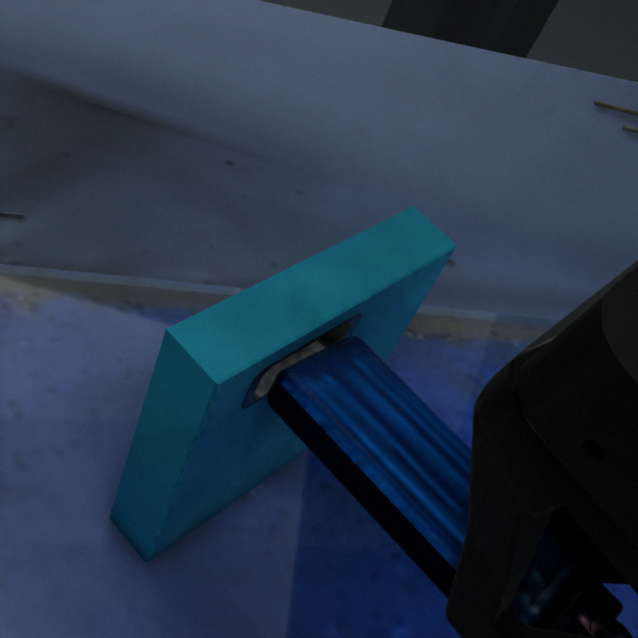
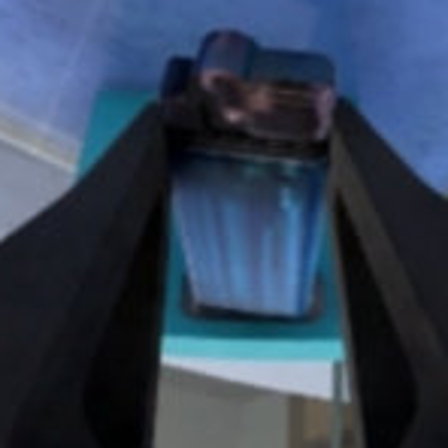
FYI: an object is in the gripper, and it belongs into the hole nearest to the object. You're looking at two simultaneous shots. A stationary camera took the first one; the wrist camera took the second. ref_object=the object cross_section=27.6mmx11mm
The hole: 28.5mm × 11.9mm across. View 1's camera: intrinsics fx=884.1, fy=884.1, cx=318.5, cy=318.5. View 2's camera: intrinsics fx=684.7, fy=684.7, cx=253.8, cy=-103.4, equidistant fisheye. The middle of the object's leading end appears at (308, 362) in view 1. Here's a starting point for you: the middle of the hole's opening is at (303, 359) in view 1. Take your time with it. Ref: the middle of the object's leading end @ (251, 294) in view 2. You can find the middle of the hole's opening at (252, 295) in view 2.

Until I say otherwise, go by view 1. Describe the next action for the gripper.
Twist the object 7° anticlockwise, as seen from its rear end. Then slide it straight in.

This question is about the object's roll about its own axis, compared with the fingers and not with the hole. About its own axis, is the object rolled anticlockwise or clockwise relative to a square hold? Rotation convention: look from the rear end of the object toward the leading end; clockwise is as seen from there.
Clockwise
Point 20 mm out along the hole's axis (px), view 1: (366, 424)
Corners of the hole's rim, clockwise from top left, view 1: (264, 371), (354, 317), (337, 350), (249, 404)
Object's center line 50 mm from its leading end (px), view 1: (473, 534)
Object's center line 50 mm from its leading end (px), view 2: (249, 187)
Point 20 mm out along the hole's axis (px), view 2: (251, 260)
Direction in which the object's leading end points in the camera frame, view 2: [0.01, 0.83, 0.55]
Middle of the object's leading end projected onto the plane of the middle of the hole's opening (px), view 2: (251, 296)
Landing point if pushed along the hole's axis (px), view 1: (304, 358)
